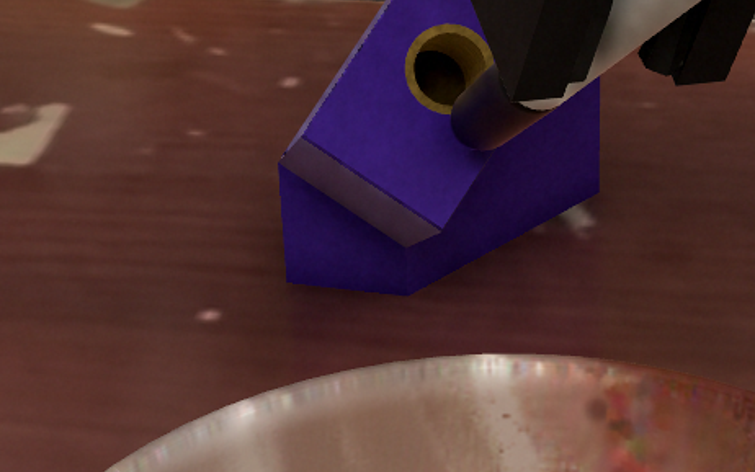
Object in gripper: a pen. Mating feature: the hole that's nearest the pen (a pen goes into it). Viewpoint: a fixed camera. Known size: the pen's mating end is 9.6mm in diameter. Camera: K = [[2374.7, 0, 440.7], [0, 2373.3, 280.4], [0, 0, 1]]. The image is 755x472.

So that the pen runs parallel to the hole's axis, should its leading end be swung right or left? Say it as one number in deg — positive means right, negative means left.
7
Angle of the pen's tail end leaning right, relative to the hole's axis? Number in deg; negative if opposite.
7
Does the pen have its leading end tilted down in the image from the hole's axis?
Yes
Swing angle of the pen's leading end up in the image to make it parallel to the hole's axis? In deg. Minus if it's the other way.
7
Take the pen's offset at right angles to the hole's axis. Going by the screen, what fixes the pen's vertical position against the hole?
Bring it higher
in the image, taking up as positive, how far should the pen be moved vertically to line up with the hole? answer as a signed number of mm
+8 mm
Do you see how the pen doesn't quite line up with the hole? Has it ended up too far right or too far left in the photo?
It's ended up too far right.
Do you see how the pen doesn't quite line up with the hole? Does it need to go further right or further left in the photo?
It needs to go further left.
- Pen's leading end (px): (473, 125)
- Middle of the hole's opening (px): (449, 69)
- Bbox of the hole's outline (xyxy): [413, 32, 486, 105]
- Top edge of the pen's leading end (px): (472, 98)
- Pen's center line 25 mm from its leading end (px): (528, 81)
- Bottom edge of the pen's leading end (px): (474, 153)
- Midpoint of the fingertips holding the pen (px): (647, 7)
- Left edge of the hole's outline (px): (413, 68)
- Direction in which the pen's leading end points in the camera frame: [-0.28, 0.17, 0.95]
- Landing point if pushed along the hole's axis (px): (471, 126)
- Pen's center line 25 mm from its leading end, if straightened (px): (506, 103)
